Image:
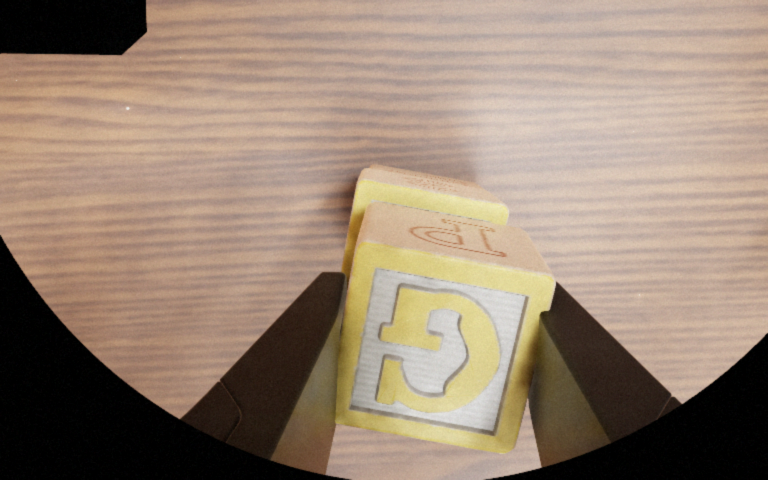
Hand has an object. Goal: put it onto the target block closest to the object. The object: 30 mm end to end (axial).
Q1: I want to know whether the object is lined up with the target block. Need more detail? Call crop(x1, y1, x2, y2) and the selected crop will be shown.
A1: crop(300, 50, 630, 380)
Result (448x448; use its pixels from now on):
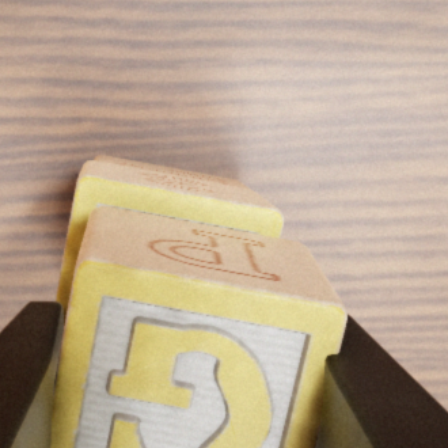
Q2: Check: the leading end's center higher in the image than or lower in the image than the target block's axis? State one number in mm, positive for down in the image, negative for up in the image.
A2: +3.6
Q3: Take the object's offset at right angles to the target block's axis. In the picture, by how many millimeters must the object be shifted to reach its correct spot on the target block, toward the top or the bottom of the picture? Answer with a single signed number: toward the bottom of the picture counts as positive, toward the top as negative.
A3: -3.6 mm
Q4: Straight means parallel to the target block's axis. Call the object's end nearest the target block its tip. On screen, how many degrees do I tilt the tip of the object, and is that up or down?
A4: 5°, down
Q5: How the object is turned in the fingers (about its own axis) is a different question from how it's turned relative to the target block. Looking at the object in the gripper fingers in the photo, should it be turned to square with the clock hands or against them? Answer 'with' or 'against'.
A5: against
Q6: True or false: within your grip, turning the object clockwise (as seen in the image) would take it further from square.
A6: True
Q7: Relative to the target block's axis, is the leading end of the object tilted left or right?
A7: right
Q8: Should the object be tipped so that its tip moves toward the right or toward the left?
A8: Its tip should move toward the left.
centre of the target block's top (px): (162, 294)
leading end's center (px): (179, 326)
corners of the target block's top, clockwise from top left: (77, 170), (288, 209), (245, 413), (40, 376)
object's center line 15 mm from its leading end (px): (182, 363)
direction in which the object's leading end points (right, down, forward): [0.03, -0.24, 0.97]
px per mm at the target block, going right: 7.0
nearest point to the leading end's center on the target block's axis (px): (164, 301)
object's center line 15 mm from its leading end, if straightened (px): (187, 354)
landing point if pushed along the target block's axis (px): (177, 318)
